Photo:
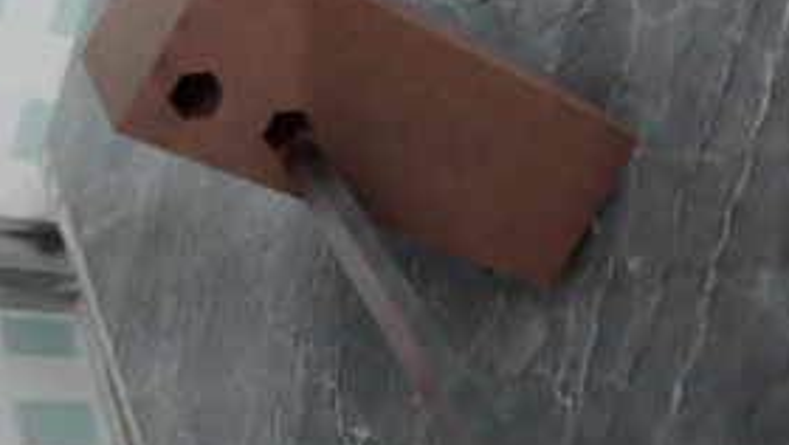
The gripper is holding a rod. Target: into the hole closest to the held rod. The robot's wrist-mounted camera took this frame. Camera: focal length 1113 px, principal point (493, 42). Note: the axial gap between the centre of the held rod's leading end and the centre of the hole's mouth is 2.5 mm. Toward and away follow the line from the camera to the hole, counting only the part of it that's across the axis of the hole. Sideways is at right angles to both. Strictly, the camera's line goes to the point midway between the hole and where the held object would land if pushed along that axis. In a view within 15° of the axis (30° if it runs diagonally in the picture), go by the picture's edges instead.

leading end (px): (302, 158)
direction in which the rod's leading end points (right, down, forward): [-0.47, -0.46, 0.76]
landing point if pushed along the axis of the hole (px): (295, 149)
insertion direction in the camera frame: [-0.46, -0.33, 0.82]
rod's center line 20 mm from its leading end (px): (368, 262)
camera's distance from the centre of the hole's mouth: 13.3 cm

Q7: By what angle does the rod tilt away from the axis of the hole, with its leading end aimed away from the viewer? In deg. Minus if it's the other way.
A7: -7.3

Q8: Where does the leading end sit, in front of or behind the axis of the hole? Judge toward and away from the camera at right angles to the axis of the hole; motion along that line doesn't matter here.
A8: behind

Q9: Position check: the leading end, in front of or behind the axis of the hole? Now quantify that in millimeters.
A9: 2.3 mm behind
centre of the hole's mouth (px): (289, 133)
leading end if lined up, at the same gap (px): (295, 141)
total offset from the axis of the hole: 2.4 mm
